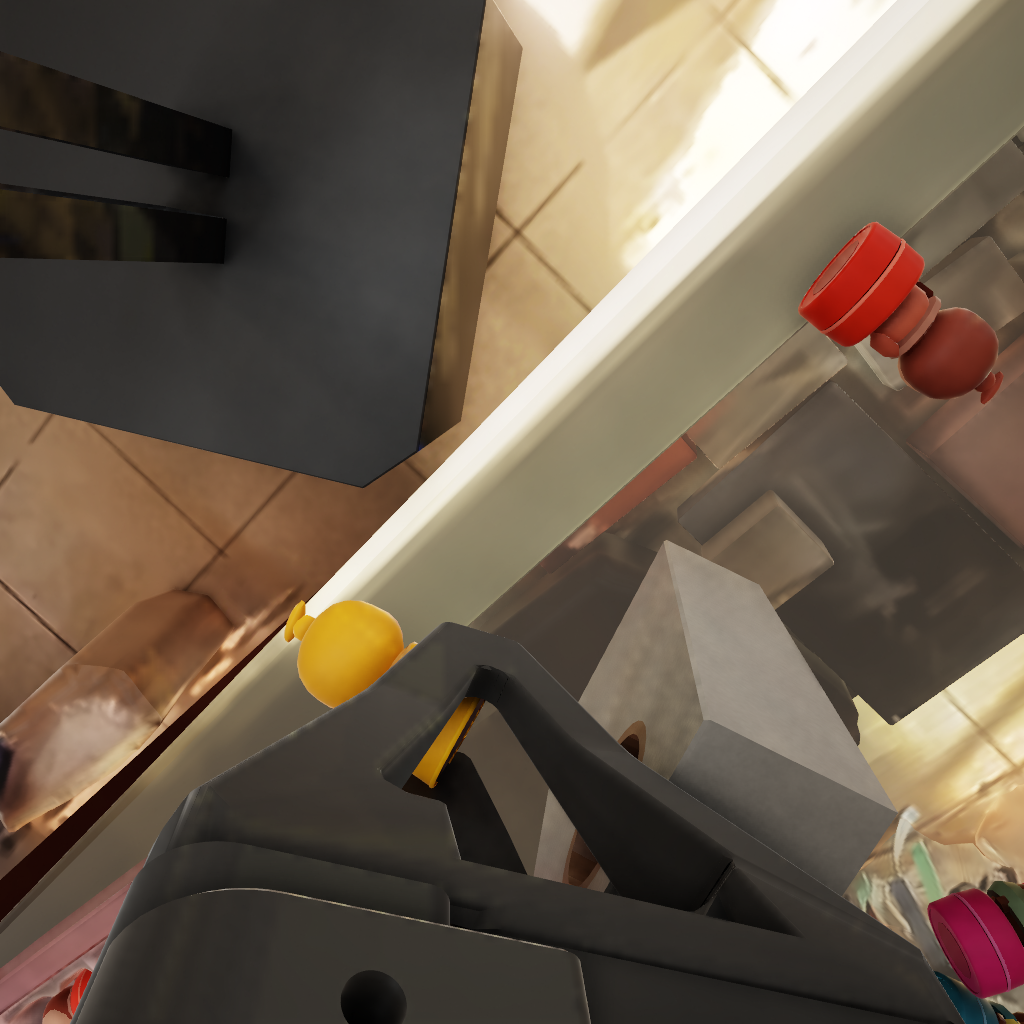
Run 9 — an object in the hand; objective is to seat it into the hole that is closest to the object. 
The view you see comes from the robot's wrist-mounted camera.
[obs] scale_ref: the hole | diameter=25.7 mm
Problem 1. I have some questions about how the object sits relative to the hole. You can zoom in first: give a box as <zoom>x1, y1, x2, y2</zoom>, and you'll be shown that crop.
<zoom>230, 504, 750, 1024</zoom>
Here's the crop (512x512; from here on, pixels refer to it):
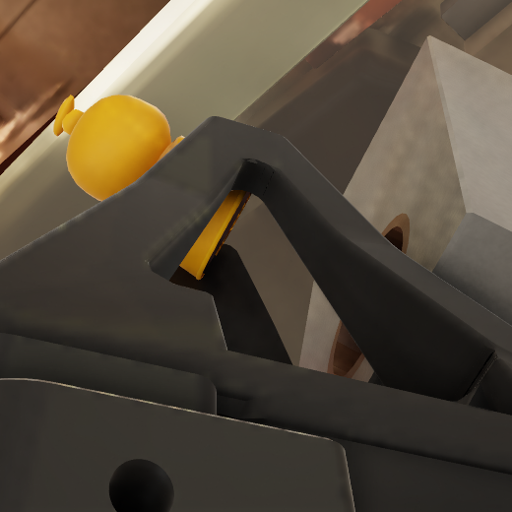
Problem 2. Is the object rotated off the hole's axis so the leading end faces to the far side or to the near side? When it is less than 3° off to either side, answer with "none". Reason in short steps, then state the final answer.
Leading end at (235, 218)
30 mm back along its center line: (86, 129)
If it were straight, that would be at (77, 138)
The difference has a component of 2.3 px to the far side
At about 1.12 px/mm, that's 2.3 / 1.12 = 2.1 mm
Its back end leans asin(2.1 / 30) = 4° that way, so its leading end points to the near side
=> Near side
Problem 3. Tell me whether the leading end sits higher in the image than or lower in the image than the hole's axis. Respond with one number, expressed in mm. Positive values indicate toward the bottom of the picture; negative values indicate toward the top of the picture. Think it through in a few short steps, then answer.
Leading end at (235, 218), hole at (367, 299)
Gap along the axis ≈ 25.3 mm
Pushed straight in, it lands at (370, 286)
Its miss has a component of 13.3 px toward the top of the picture
Scale that way ≈ 6.26 px/mm
Offset = 13.3 / 6.26 = 2.1 mm
=> -2.1
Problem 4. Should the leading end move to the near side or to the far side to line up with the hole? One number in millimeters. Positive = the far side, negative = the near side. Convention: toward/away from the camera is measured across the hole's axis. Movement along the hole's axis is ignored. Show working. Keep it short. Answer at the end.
Leading end at (235, 218), hole at (367, 299)
Gap along the axis ≈ 25.3 mm
Pushed straight in, it lands at (370, 286)
Its miss has a component of 2.2 px to the far side
Scale that way ≈ 1.31 px/mm
Offset = 2.2 / 1.31 = 1.7 mm
=> -1.7
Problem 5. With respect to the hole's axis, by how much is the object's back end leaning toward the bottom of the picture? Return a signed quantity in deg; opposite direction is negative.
-4
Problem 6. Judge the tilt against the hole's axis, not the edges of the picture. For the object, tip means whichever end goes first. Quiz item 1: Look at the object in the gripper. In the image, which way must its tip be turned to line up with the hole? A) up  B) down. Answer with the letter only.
A
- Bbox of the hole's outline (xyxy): [332, 226, 403, 378]
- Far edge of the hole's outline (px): (353, 291)
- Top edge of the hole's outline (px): (398, 226)
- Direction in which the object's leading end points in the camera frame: [0.87, 0.48, -0.13]
